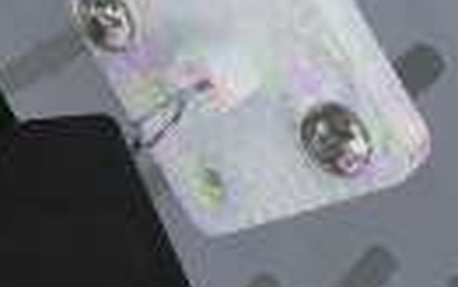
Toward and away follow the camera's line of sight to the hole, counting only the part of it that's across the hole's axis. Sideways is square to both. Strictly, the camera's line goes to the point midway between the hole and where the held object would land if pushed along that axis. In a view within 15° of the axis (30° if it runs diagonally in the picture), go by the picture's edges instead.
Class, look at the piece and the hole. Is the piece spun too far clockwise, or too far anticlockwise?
anticlockwise

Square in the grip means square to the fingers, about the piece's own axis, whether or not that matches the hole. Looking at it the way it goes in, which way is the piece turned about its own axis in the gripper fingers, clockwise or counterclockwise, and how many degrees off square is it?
16° counterclockwise

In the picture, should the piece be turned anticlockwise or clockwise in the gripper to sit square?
clockwise

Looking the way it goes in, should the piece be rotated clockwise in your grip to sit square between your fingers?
Yes

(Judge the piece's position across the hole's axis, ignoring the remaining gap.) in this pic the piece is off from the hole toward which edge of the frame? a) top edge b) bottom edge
b
